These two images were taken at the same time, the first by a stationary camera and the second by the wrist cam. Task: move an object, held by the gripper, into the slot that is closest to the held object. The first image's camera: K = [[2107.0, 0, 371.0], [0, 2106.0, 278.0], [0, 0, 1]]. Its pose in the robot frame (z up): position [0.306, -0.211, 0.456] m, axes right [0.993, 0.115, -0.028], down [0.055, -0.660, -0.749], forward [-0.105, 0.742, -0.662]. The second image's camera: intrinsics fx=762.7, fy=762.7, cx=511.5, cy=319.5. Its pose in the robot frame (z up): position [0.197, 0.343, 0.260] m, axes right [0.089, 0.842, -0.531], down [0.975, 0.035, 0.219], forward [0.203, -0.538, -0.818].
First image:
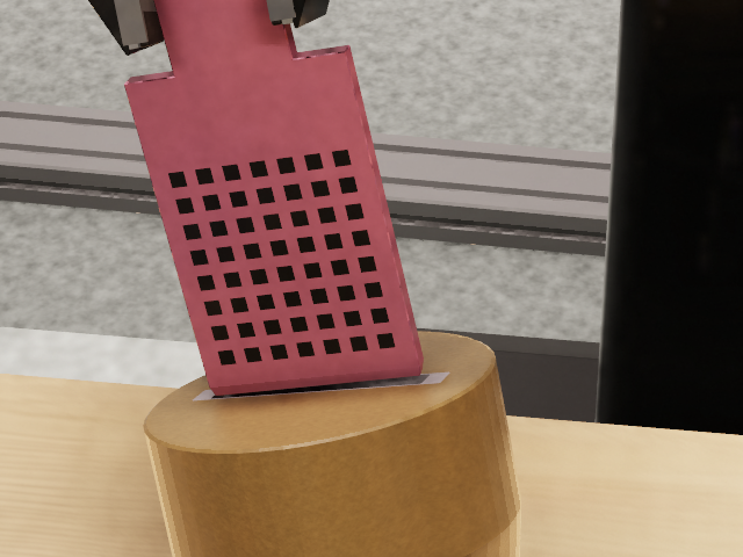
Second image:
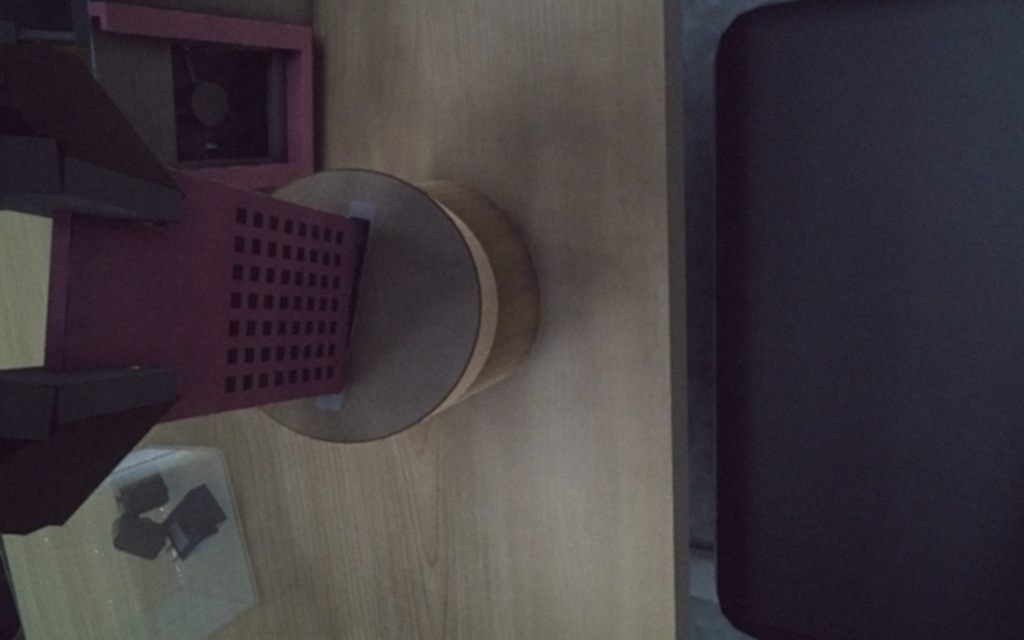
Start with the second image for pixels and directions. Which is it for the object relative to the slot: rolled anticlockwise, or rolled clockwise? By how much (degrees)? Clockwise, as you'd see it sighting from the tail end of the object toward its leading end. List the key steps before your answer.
Across its leading end, its midline runs from (339, 389) to (350, 221)
Matched to the slot, that would run from (331, 387) to (358, 222)
So it's rolled about 6° anticlockwise
Answer: anticlockwise, 6°
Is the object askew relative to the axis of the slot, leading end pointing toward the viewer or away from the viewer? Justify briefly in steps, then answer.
If it were straight, the object would be seen about 19° from end-on
It's seen about 29° from end-on
Its tail end leans 29 - 19 = 10° away from the viewer, so its leading end points toward the viewer
Answer: toward
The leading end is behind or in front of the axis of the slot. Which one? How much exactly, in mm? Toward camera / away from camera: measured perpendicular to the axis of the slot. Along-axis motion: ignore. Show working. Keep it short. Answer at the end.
The second image: leading end at (344, 305), slot at (345, 305)
The first image: leading end at (317, 383), slot at (318, 386)
Let g be the gap along the axis, d the offset away from the second image's camera, and s the offset downward in the second image
s ≈ -0.1 mm
In the second image it looks 0.1 mm out along the axis: 0.32 g + 0.95 d = 0.1
In the first image it looks 0.9 mm out along the axis: 0.96 g - 0.26 d - 0.09 s = 0.9
Solving: g = 0.9 mm, d = -0.2 mm
Answer: in front, 0.2 mm
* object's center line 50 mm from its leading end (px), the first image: (271, 202)
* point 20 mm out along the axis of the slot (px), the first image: (303, 311)
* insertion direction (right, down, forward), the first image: [0.19, 0.95, 0.23]
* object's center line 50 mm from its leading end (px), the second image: (251, 300)
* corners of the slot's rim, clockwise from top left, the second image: (350, 216), (371, 219), (340, 395), (319, 391)
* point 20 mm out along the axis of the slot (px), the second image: (323, 304)
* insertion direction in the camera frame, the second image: [0.11, 0.00, 0.99]
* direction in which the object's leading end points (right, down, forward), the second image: [0.28, 0.01, 0.96]
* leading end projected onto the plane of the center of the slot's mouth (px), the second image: (345, 305)
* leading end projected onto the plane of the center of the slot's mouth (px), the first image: (318, 386)
